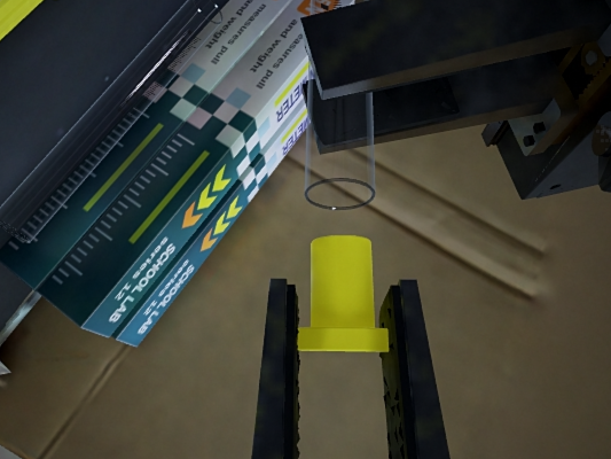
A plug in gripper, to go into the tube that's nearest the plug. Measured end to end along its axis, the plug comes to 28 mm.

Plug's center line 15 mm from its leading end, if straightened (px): (340, 296)
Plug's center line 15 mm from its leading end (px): (341, 297)
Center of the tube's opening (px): (339, 196)
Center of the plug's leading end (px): (340, 241)
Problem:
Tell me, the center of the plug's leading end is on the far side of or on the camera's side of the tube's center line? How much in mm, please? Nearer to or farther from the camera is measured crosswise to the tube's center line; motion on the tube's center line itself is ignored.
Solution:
5.3 mm to the far side
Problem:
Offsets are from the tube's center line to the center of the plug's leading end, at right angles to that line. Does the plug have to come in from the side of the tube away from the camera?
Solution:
Yes
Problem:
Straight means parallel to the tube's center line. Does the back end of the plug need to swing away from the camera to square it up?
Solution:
No
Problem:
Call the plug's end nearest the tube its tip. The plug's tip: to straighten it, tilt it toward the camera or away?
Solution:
Away, by 7°.
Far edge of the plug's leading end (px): (340, 247)
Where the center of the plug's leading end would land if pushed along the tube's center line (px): (340, 204)
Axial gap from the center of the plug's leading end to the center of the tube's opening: 10.9 mm
